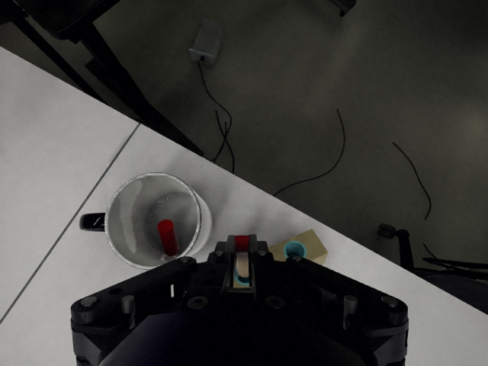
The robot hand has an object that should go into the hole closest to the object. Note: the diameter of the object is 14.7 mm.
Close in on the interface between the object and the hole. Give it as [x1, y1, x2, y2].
[200, 210, 300, 310]
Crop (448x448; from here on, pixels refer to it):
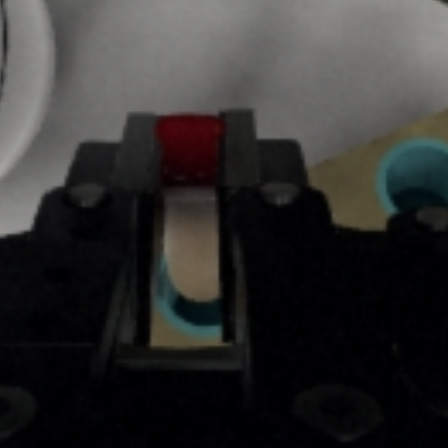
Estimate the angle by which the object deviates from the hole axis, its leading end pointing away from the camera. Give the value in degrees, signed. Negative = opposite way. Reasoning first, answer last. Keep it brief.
If it were straight, the object would be seen about 21° from end-on
It's seen about 12° from end-on
Its rear end leans 21 - 12 = 9° nearer to the camera, so its leading end points further from the camera
Answer: 9
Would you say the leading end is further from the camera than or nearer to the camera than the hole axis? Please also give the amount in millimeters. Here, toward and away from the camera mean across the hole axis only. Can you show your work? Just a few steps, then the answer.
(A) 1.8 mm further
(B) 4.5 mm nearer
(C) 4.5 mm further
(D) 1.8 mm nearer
Leading end at (202, 265), hole at (206, 282)
Gap along the axis ≈ 5.6 mm
Pushed straight in, it lands at (203, 274)
Its miss has a component of 8.1 px further from the camera
Scale that way ≈ 4.57 px/mm
Offset = 8.1 / 4.57 = 1.8 mm
Answer: A
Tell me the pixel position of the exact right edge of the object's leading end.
(236, 259)
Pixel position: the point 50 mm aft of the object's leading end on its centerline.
(195, 205)
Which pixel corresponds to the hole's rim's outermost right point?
(249, 275)
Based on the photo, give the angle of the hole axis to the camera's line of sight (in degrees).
20°
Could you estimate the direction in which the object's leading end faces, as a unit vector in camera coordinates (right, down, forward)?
[0.03, 0.51, 0.86]
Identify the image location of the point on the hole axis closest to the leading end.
(205, 273)
